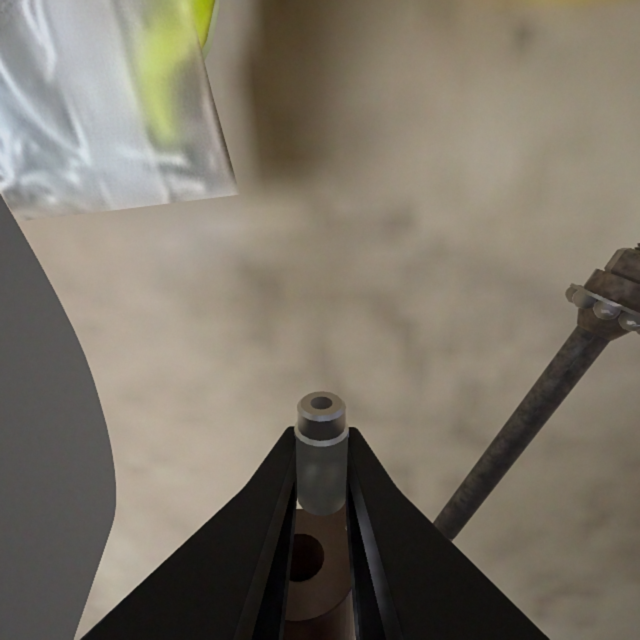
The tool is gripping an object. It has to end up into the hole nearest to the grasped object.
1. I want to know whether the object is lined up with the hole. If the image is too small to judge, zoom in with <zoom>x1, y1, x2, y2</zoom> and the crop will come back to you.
<zoom>140, 280, 500, 640</zoom>
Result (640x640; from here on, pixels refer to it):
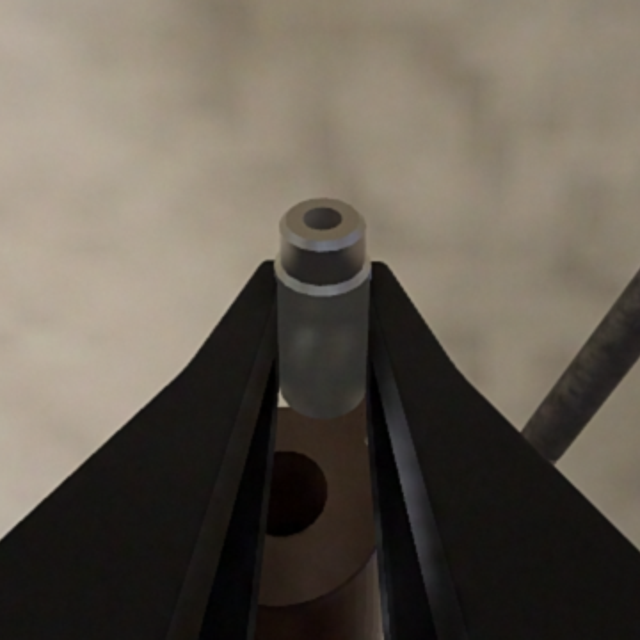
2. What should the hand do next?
Swing the object's back end 2 degrees to the far side, pivoting on its leading end. Move the object 7.6 mm left and 4.4 mm to the far side. Then push it straight in.
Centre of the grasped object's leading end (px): (323, 388)
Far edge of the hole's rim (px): (283, 450)
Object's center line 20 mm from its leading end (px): (322, 293)
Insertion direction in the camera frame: [0.01, 0.95, 0.32]
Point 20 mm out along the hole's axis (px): (279, 409)
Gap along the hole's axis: 28.8 mm
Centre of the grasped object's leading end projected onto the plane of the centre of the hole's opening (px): (324, 511)
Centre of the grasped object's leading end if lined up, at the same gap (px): (278, 370)
